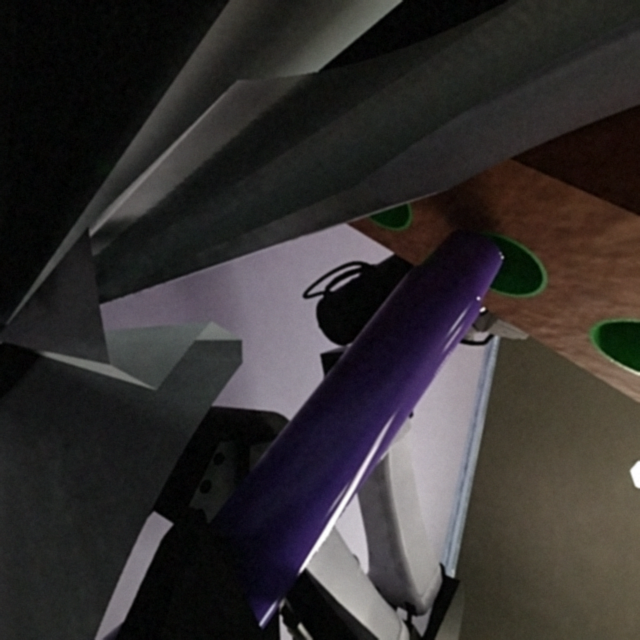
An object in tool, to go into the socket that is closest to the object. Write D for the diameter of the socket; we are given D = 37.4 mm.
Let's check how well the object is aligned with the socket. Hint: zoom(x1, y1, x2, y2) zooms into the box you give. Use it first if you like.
zoom(220, 110, 580, 470)
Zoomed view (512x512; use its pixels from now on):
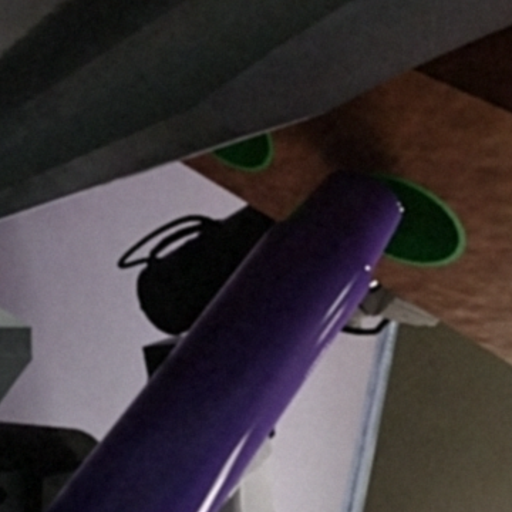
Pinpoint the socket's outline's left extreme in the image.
(338, 190)
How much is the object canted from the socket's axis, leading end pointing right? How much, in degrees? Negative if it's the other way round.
-1
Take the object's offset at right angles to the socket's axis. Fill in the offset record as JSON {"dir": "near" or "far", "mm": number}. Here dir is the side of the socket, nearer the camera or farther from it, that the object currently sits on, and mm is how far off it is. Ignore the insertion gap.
{"dir": "near", "mm": 10.4}
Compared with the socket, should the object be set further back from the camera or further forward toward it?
Further back
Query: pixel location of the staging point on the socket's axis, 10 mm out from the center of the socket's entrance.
(374, 246)
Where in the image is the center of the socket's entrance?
(392, 221)
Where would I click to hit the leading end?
(361, 198)
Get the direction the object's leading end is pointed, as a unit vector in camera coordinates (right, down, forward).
[0.62, -0.77, 0.16]
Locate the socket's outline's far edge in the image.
(371, 245)
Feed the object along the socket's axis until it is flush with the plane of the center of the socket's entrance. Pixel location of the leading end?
(371, 185)
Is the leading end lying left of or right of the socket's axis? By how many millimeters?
left, 11.1 mm
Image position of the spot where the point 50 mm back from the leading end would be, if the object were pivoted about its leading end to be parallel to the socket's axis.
(258, 332)
